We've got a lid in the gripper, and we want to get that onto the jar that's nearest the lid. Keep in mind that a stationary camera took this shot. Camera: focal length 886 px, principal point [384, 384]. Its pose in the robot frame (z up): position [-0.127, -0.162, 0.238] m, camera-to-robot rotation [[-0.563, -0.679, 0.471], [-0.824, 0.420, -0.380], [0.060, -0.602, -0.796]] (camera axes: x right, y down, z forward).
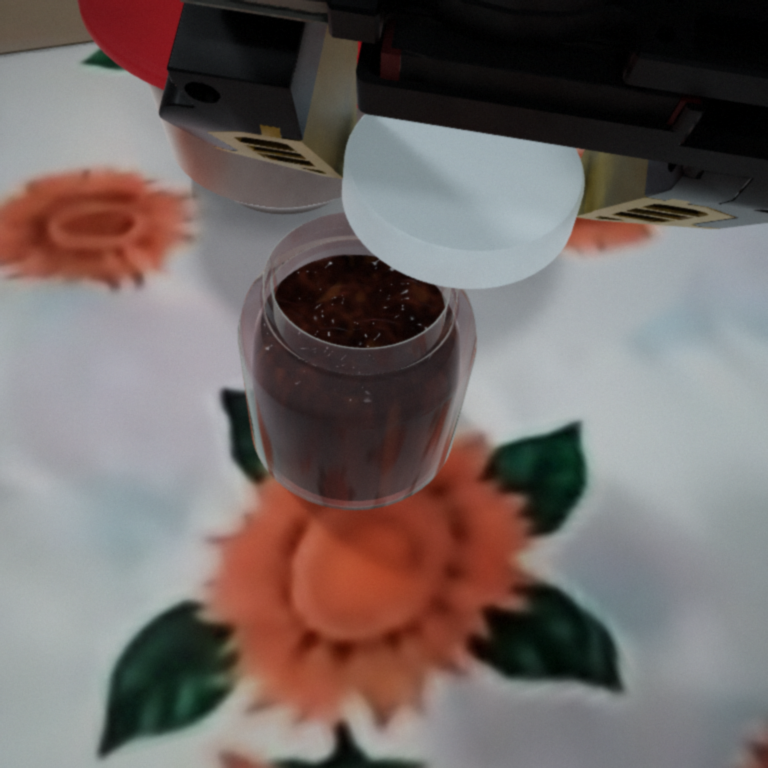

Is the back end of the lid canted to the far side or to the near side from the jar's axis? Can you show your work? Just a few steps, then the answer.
If it were straight, the lid would be seen about 50° from end-on
It's seen about 45° from end-on
Its back end leans 50 - 45 = 5° to the near side, so its leading end points to the far side
=> near side
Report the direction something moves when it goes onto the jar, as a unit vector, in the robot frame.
[0.00, 0.00, -1.00]
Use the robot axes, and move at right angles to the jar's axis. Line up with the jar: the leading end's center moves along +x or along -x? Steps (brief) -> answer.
Move right ≈ -22.0 mm, along [-0.64, -0.77, 0.00]
Move to the far side ≈ -5.8 mm, along [0.77, -0.64, 0.00]
x: -22.0 × -0.64 + -5.8 × 0.77 = 9.6 mm
=> +x
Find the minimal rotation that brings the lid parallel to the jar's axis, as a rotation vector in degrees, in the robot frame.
[3, 5, 0]
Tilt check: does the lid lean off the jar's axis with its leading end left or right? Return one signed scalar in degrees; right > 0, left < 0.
-1
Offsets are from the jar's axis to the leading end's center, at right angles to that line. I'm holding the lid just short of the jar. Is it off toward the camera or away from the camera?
It's off away from the camera.
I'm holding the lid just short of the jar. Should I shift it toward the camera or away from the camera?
I should shift it toward the camera.
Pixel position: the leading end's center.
[458, 195]
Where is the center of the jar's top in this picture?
[361, 276]
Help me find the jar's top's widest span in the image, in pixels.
197 px
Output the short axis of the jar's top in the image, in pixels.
142 px
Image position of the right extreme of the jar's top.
[460, 287]
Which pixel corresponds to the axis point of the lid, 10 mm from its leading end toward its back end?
[465, 165]
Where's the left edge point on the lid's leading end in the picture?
[342, 181]
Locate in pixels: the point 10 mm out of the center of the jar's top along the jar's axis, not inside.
[363, 248]
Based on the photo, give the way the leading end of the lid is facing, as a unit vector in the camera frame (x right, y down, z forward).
[-0.07, 0.52, 0.85]
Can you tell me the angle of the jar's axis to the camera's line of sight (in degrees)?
44 degrees
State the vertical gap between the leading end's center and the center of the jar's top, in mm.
25.3 mm
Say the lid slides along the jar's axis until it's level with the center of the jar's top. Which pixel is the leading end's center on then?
[446, 269]
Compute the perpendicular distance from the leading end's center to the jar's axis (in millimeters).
22.8 mm
